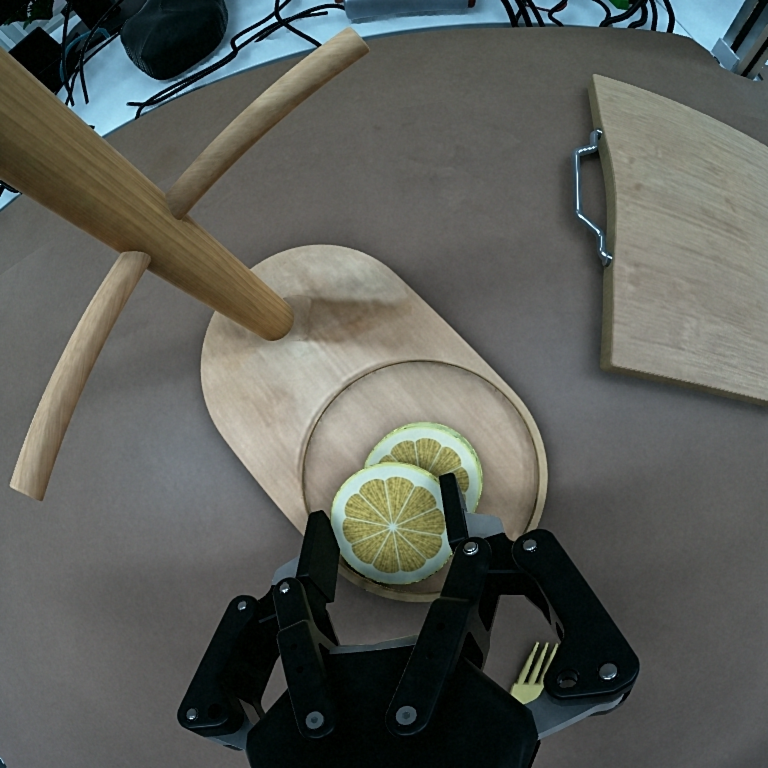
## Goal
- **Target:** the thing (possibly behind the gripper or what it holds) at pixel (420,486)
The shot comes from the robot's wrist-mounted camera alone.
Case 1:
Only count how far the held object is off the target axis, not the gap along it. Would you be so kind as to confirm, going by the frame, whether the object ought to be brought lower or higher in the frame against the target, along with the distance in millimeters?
Higher, 15.9 mm
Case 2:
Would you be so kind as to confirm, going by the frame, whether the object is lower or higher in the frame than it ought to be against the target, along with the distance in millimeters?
Lower, 15.9 mm
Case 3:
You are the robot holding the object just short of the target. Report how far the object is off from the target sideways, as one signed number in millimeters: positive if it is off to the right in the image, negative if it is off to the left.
-11.6 mm
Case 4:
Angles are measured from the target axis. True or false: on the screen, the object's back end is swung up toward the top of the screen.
False
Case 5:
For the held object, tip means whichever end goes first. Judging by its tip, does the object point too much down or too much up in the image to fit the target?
up
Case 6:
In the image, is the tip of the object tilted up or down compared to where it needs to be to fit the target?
up
